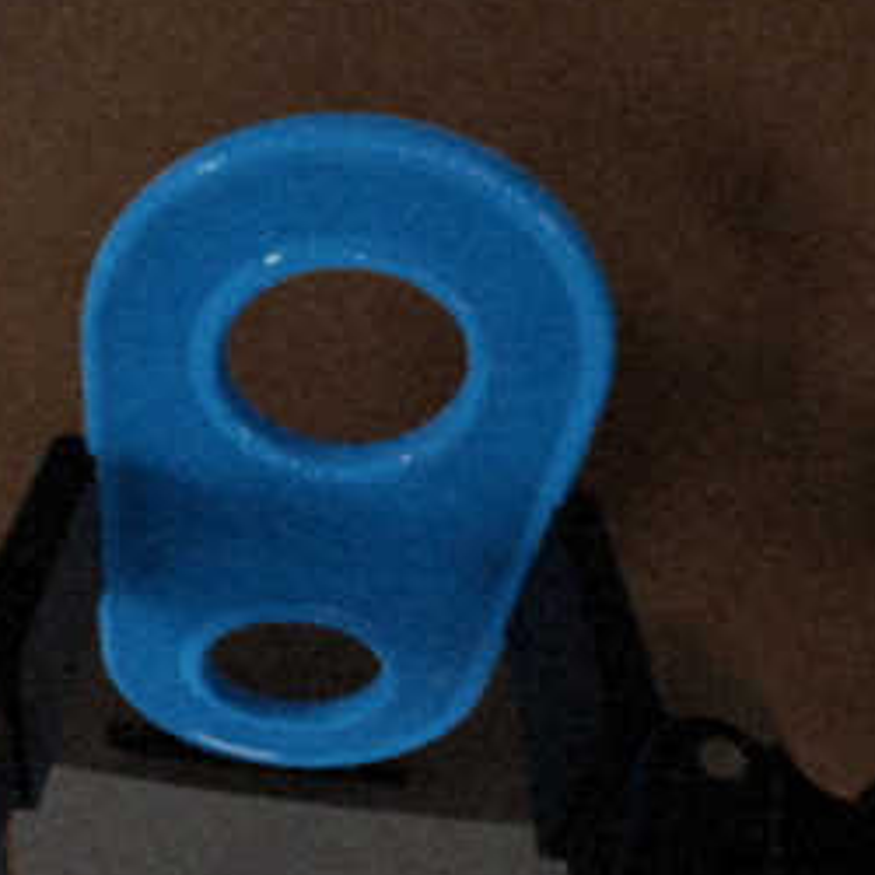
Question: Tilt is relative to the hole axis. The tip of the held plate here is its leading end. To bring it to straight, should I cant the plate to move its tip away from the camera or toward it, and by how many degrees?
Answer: Tip toward the camera, 10.9°
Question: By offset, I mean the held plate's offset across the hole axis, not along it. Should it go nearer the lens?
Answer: No
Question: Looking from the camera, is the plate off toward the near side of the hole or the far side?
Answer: Near side
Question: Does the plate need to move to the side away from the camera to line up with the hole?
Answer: Yes
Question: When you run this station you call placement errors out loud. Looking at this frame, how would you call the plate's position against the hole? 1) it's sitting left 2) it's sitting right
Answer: 2
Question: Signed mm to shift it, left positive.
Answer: 3.3 mm
